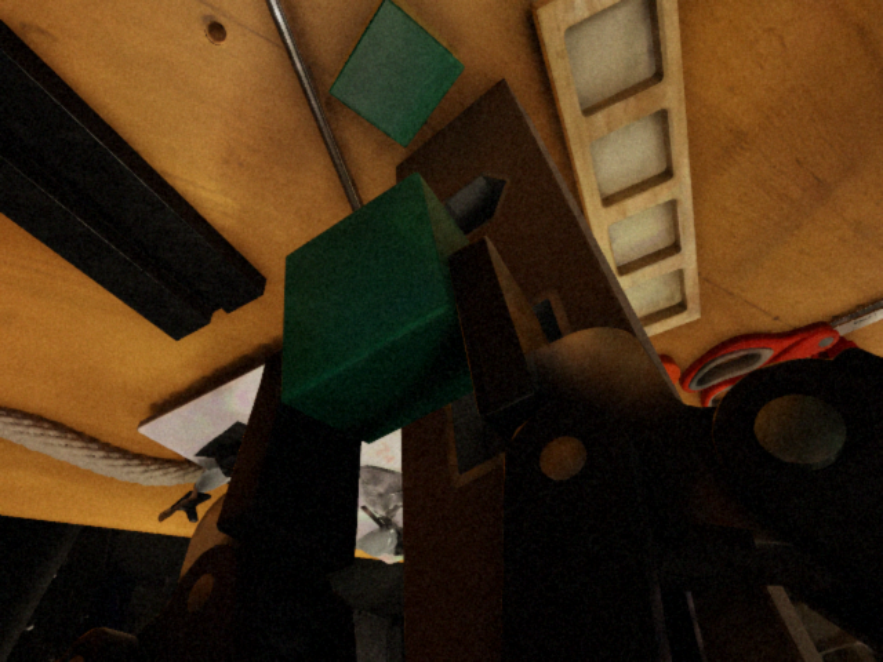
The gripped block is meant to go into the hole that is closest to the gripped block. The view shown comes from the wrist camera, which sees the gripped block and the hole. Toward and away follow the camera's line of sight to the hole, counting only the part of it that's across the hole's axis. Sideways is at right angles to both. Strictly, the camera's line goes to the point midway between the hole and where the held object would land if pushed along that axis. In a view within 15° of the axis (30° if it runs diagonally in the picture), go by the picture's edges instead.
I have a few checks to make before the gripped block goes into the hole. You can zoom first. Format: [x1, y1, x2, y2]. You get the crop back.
[200, 130, 680, 610]
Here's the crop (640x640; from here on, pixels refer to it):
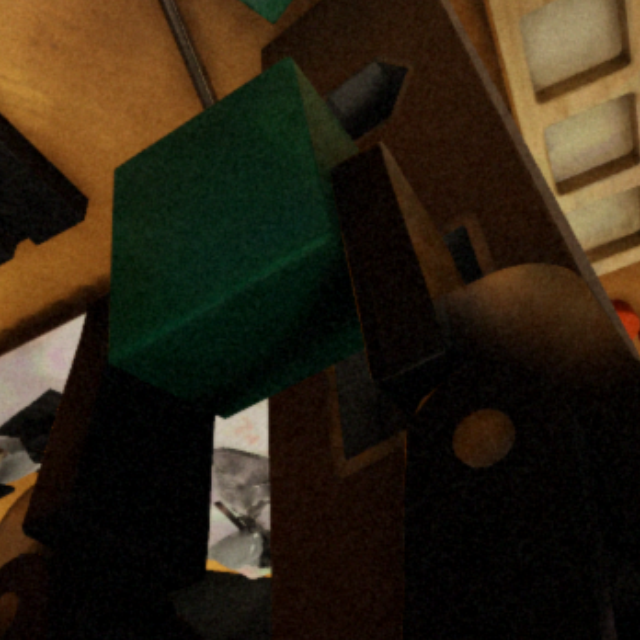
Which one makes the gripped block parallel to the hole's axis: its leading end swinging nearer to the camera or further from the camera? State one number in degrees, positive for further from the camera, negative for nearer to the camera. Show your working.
Leading end at (298,282)
20 mm back along its center line: (219,215)
If it were straight, that would be at (203,206)
The difference has a component of 14.1 px nearer to the camera
At about 3.26 px/mm, that's 14.1 / 3.26 = 4.3 mm
Its back end leans asin(4.3 / 20) = 12° that way, so its leading end points further from the camera
Answer: -12
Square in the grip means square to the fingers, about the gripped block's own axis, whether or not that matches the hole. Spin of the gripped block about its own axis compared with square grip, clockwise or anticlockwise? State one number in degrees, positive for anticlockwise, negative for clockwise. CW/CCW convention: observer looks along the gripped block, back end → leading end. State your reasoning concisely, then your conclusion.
Across its leading end, its midline runs from (215,322) to (390,237)
Square in the fingers, that would run from (216,324) to (390,235)
So it's rolled about 1° clockwise
Answer: -1
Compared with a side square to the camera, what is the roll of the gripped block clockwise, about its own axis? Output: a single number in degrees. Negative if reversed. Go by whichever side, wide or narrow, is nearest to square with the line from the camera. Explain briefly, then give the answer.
Across its leading end, its midline runs from (215,322) to (390,237)
Square to the camera, that would run from (231,361) to (365,203)
So it's rolled about 31° clockwise
Answer: 31
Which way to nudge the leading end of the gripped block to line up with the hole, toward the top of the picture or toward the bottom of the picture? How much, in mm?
4.6 mm up
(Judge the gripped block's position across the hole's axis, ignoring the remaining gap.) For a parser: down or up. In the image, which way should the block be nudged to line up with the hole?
up
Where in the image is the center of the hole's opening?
(407,335)
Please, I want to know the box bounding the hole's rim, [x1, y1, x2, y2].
[327, 224, 520, 460]
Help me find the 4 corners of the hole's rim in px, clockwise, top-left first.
(327,304), (464,224), (520,379), (344,460)
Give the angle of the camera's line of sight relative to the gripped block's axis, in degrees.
43
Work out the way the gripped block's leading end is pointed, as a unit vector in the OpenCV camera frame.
[0.49, 0.45, 0.75]
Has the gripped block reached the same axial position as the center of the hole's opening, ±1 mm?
No
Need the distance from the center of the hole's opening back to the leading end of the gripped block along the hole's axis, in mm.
25.7
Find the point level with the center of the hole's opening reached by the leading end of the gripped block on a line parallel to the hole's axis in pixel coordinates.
(392,357)
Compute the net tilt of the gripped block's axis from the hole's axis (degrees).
13
